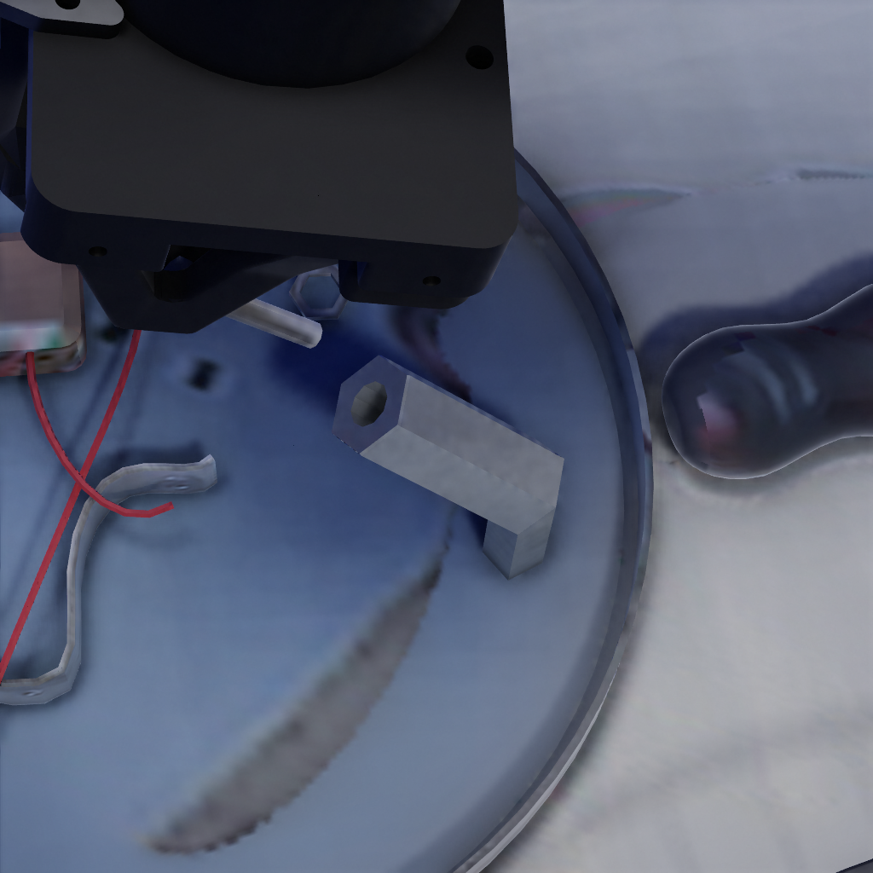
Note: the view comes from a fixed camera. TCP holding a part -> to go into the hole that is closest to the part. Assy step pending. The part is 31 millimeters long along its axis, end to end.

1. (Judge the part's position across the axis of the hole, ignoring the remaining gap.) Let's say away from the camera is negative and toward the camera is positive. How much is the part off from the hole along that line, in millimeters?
-6.9 mm

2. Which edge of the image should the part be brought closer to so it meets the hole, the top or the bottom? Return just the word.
bottom

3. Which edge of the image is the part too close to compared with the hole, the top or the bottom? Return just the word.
top

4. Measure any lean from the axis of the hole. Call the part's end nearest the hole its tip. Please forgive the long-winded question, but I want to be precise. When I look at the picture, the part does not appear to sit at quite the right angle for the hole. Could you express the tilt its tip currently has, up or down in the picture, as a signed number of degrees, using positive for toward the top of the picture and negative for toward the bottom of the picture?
+6°
